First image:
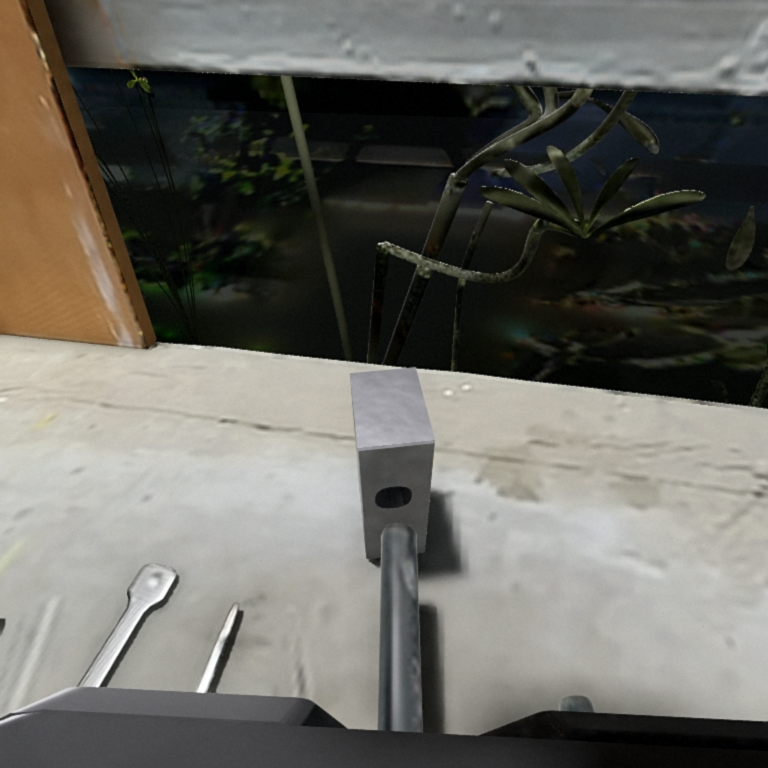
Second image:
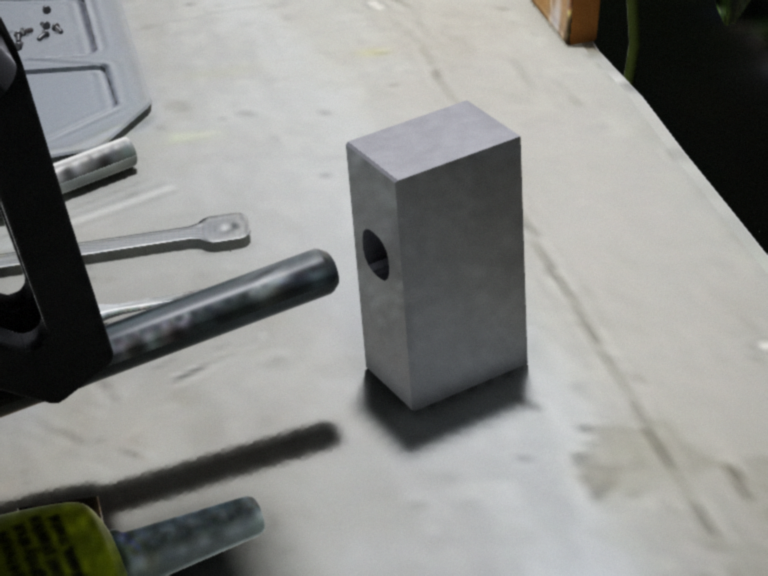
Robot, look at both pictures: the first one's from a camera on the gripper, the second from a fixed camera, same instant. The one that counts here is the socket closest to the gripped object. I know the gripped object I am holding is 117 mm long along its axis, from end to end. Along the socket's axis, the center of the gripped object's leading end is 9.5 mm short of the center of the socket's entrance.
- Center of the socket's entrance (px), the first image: (393, 497)
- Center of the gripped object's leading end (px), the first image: (398, 527)
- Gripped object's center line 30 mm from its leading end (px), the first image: (399, 662)
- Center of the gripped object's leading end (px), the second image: (333, 267)
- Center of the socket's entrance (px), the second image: (375, 254)
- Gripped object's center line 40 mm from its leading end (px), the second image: (139, 339)
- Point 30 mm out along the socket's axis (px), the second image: (240, 306)
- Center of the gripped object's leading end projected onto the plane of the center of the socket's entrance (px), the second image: (375, 251)
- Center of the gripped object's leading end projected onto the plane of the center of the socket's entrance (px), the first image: (393, 495)
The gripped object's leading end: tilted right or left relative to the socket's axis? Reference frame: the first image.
Right
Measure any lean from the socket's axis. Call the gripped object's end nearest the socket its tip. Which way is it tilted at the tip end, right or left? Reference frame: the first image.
right
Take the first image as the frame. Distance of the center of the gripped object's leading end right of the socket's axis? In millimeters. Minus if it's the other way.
0
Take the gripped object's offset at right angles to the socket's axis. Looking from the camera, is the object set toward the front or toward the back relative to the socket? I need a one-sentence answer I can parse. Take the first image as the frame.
It is set toward the front.
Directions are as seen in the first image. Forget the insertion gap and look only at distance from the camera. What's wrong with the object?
Too close to the camera.
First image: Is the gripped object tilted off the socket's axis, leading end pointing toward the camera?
Yes
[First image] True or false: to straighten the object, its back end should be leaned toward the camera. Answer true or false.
true
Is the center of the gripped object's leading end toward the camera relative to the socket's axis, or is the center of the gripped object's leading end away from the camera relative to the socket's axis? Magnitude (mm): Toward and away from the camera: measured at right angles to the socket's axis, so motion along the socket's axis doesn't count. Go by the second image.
Toward, 1 mm
